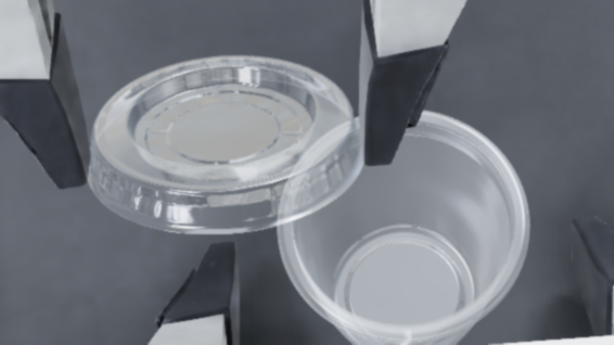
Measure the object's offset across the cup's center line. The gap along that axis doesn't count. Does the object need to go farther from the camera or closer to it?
Closer to the camera, by 6.8 mm.
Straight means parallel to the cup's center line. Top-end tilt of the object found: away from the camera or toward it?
The top end is tilted 33° away from the camera.
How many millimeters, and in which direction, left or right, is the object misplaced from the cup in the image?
29.3 mm, left
